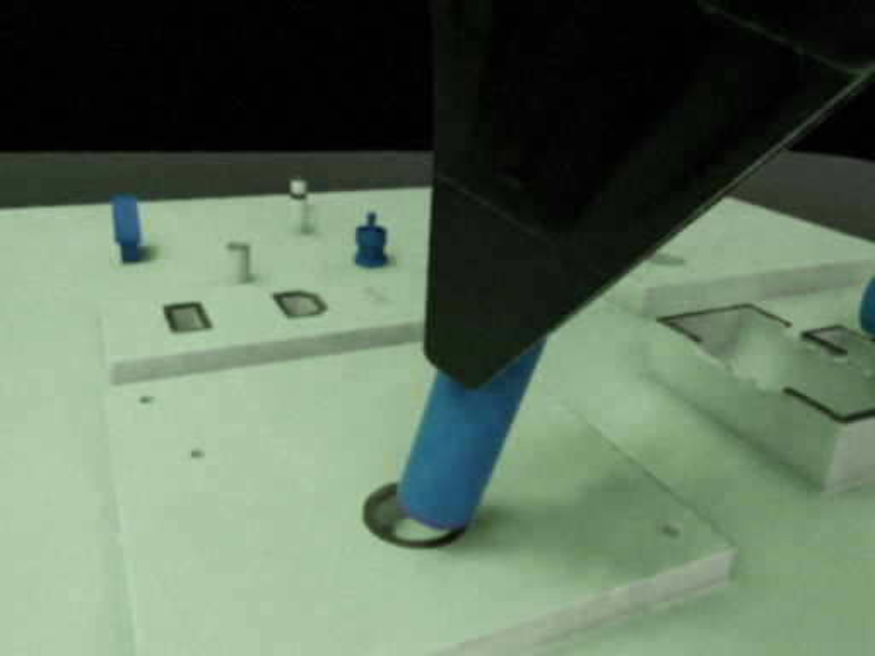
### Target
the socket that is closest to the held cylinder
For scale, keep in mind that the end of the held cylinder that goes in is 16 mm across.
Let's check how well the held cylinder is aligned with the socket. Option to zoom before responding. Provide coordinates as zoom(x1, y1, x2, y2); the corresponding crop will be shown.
zoom(330, 300, 630, 600)
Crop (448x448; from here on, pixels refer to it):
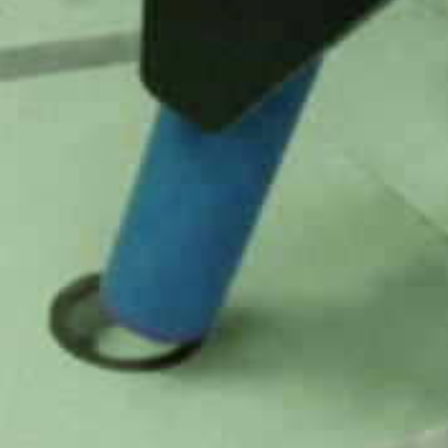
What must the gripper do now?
Swing the held cylinder's rear end 12.5° left and 5.6° away from the camera, pivoting on its bottom. Move the held cylinder 3.6 mm left and 4.1 mm away from the camera. Then guide it straight in.
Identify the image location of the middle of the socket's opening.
[130, 317]
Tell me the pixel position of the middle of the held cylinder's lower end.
[158, 301]
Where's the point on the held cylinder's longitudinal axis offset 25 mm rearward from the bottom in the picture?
[213, 148]
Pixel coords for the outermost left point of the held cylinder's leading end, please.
[98, 287]
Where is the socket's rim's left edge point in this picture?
[67, 314]
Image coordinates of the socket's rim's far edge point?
[132, 280]
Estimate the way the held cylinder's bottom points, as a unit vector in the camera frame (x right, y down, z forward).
[-0.27, 0.84, 0.47]
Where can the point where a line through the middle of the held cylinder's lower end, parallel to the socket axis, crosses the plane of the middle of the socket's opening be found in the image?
[155, 338]
